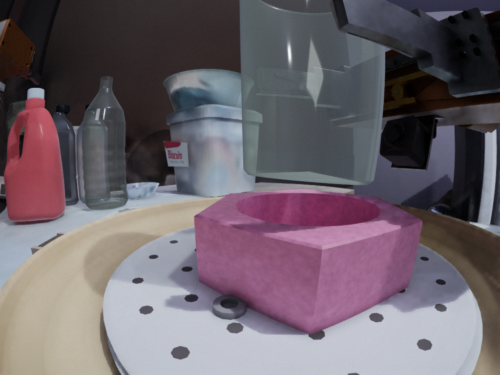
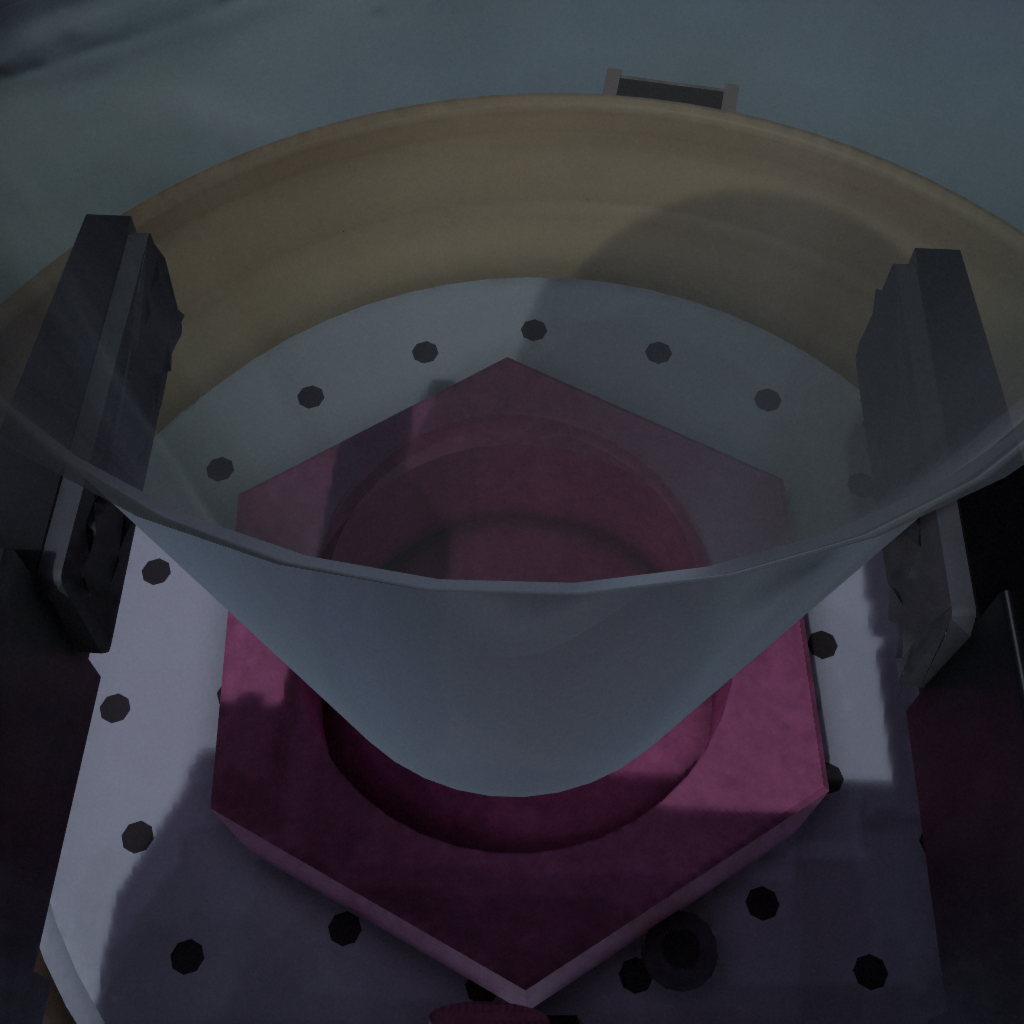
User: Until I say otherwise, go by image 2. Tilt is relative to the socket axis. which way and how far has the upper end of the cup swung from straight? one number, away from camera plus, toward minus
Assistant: -4°
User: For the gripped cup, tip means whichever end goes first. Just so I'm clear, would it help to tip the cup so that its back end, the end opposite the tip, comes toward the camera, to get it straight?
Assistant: No
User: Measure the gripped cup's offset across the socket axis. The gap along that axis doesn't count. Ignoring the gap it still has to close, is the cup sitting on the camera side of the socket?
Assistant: No
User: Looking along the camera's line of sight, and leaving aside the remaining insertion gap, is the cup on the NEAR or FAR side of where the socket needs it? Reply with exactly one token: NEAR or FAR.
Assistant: FAR
